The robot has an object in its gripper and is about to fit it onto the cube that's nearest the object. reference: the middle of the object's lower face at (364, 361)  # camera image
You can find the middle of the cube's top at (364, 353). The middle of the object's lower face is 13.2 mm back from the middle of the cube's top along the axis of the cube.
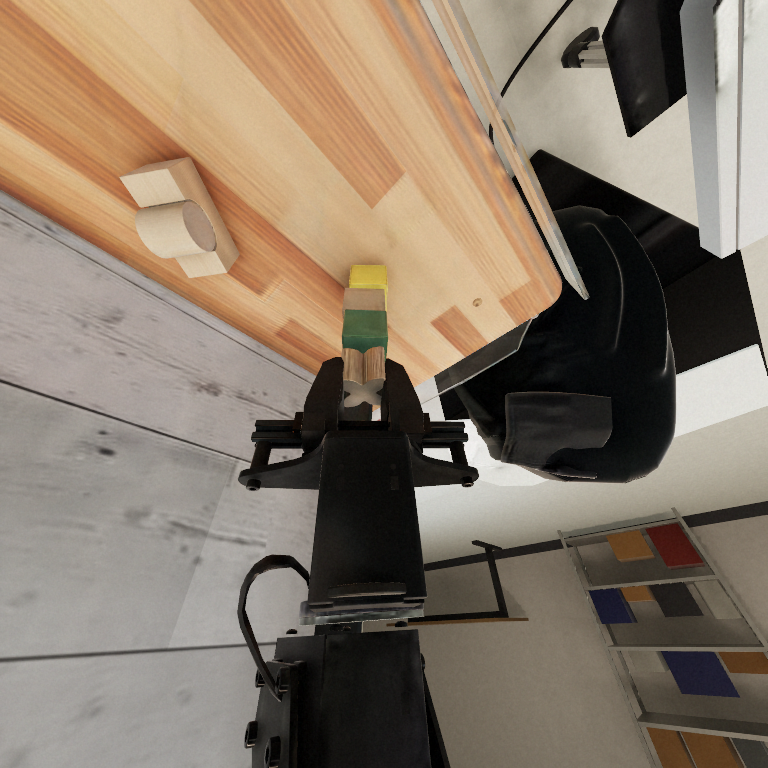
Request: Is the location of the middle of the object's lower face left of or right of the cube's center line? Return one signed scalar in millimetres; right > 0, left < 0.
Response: -0.3

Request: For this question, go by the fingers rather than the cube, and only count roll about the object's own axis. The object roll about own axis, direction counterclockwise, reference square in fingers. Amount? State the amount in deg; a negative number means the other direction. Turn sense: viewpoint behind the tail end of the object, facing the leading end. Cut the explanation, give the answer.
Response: 7

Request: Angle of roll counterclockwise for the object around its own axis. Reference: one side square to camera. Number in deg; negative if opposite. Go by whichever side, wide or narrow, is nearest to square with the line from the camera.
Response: 6

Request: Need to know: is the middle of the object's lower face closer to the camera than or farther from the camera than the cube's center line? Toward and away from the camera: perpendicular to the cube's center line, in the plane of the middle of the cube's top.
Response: closer

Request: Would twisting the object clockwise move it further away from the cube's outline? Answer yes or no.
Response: No

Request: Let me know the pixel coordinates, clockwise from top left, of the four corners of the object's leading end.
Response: (340, 347), (383, 345), (385, 374), (346, 376)

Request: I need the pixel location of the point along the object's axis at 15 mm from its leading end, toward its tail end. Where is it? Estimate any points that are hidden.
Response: (363, 380)

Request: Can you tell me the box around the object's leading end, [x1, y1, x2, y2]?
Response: [340, 345, 385, 376]

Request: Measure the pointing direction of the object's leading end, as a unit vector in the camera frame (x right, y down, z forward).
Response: [-0.03, -0.76, 0.65]

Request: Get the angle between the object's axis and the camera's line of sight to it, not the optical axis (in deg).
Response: 45

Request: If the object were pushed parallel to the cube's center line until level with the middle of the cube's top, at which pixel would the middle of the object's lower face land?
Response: (364, 347)
